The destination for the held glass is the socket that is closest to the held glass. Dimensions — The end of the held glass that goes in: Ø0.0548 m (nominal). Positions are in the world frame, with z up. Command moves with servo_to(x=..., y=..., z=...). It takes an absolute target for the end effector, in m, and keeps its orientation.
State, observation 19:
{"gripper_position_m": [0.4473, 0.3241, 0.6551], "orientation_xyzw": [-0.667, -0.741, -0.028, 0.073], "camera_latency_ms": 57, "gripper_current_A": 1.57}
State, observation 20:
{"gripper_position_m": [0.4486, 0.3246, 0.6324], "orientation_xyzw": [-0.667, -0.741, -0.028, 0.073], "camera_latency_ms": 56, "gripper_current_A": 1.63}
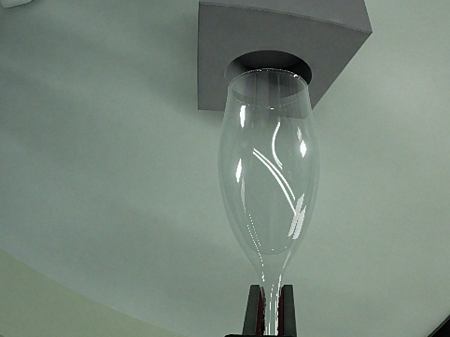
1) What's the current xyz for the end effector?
[0.4486, 0.3246, 0.6324]
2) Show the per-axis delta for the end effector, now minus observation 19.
[0.0013, 0.0005, -0.0227]
